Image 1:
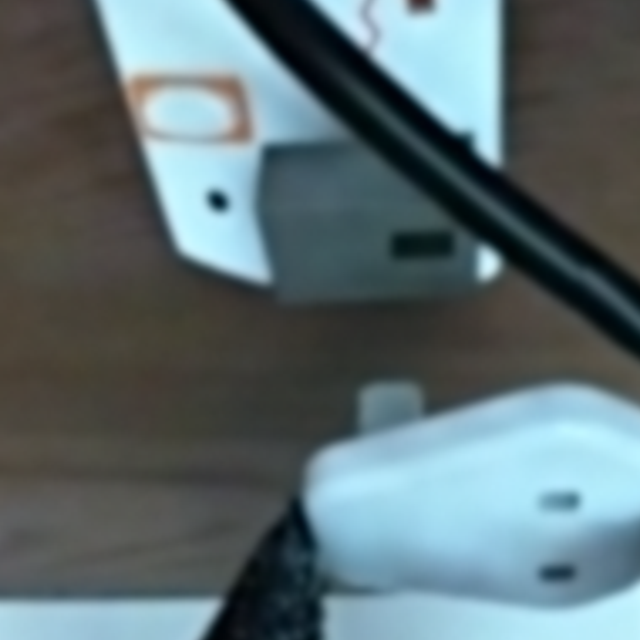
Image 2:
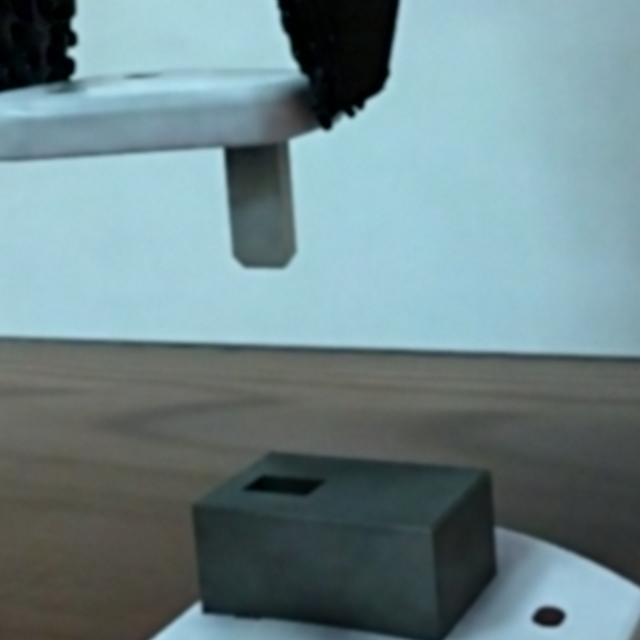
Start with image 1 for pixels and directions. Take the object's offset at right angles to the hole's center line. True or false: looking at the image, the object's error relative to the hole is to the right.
False

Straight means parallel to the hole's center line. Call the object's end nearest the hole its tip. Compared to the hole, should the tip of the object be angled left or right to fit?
Left.

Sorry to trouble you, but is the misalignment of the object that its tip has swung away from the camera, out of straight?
Yes

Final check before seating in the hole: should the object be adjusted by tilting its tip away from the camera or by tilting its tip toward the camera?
It should be adjusted by tilting its tip 3° toward the camera.

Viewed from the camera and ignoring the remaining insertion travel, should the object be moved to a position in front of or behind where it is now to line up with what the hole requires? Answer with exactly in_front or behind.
behind

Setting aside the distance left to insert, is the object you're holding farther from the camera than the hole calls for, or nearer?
Nearer

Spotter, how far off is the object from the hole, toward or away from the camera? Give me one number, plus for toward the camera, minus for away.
+8 mm
